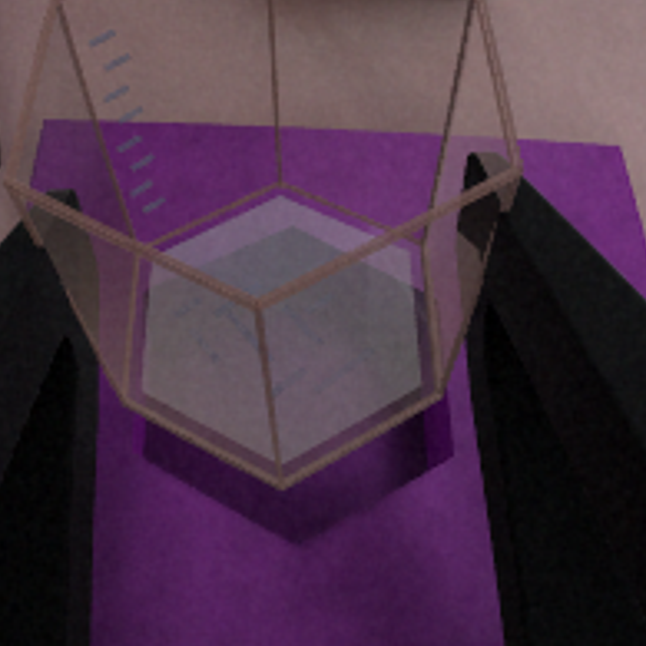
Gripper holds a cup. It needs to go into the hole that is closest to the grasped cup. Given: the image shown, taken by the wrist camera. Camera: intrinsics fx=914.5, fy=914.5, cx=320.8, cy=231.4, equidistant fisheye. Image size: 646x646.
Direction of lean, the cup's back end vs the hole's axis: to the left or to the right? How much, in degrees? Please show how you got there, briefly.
Leading end at x=281, y=323
30 mm back along its center line: x=269, y=167
If it were straight, that would be at x=300, y=171
The difference has a component of 31.3 px to the left
At about 10.32 px/mm, that's 31.3 / 10.32 = 3.0 mm
Its back end leans asin(3.0 / 30) = 6° that way, so its leading end points to the right
Answer: 6 degrees left
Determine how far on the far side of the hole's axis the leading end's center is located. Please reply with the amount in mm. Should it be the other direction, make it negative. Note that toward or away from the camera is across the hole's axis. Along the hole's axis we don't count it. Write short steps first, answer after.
Leading end at x=281, y=323, hole at x=293, y=372
Gap along the axis ≈ 6.4 mm
Pushed straight in, it lands at x=278, y=347
Its miss has a component of 22.4 px further from the camera
Scale that way ≈ 6.88 px/mm
Offset = 22.4 / 6.88 = 3.3 mm
Answer: 3.3
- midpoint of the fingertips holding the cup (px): x=270, y=214
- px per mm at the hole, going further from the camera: 7.0
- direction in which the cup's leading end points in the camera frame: [0.00, 0.58, 0.81]
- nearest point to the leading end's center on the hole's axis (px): x=297, y=349
